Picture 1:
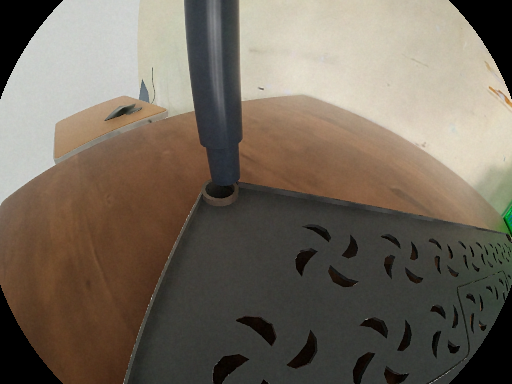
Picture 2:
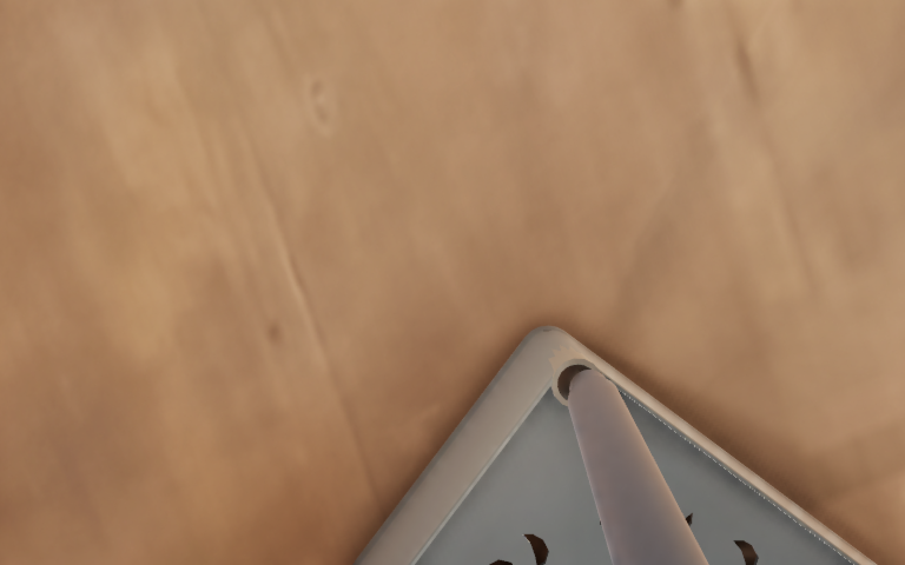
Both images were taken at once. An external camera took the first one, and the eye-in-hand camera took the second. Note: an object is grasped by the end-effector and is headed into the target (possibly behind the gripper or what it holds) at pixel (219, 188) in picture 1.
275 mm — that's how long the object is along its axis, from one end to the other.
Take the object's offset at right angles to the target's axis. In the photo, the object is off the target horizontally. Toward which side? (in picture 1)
The right side

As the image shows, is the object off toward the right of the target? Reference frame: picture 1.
Yes

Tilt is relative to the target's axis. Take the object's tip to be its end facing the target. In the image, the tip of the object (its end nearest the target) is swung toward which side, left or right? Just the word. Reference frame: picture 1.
right

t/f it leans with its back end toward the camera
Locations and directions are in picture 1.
true

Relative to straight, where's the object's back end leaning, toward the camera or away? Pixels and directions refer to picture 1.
It's leaning toward the camera.

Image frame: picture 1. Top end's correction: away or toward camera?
away
